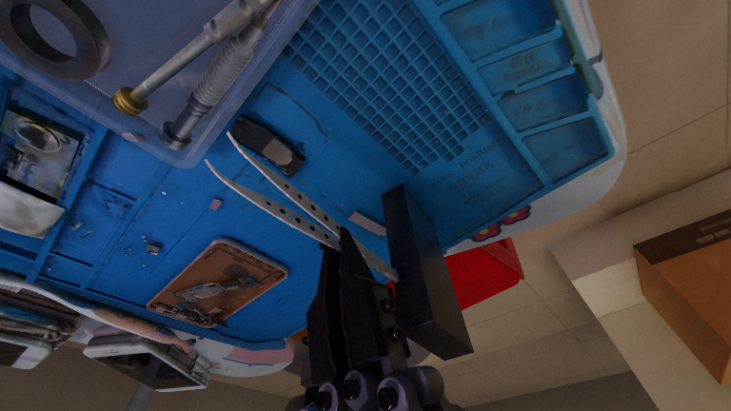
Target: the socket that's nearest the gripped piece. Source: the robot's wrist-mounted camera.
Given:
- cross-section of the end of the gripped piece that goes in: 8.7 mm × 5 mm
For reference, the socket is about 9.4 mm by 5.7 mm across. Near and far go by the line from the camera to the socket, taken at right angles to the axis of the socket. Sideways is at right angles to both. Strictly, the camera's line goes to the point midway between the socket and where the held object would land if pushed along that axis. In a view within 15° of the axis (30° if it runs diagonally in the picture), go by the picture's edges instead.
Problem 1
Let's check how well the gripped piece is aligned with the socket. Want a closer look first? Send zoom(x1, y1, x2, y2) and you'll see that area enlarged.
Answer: zoom(330, 230, 430, 330)
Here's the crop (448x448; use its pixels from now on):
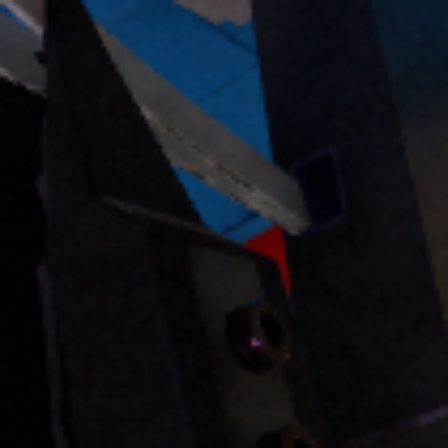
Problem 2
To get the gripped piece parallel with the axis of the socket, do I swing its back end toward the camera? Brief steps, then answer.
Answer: If it were straight, the gripped piece would be seen about 42° from end-on
It's seen about 47° from end-on
Its back end leans 47 - 42 = 5° away from the camera, so its leading end points toward the camera
Answer: yes
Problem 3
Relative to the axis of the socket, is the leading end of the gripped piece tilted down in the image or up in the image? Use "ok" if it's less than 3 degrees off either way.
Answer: up
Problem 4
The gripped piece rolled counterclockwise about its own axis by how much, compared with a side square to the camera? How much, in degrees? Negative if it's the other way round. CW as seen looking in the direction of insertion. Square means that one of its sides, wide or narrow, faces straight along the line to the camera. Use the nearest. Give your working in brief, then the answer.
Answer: Across its leading end, its midline runs from (286, 214) to (304, 201)
Square to the camera, that would run from (289, 218) to (301, 198)
So it's rolled about 30° clockwise
Answer: -30
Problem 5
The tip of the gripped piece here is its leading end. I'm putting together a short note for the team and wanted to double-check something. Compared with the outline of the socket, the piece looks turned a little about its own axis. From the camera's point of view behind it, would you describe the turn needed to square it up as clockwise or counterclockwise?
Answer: Clockwise
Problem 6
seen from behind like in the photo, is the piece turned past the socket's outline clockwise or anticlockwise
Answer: anticlockwise
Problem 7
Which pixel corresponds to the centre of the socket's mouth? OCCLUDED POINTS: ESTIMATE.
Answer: (318, 190)
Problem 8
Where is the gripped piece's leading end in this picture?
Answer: (295, 208)
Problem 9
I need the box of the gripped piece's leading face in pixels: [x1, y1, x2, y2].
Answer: [279, 179, 311, 238]
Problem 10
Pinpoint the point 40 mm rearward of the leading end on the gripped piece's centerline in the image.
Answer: (70, 54)
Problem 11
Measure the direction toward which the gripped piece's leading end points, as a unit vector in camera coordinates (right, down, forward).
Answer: [0.67, 0.55, 0.50]
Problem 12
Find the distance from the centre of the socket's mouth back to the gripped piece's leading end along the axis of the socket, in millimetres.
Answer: 3.4 mm
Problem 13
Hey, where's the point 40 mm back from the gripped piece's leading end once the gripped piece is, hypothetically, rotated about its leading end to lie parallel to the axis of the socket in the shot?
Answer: (99, 45)
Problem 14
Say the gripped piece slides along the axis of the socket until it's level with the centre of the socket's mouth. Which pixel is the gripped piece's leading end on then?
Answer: (309, 220)
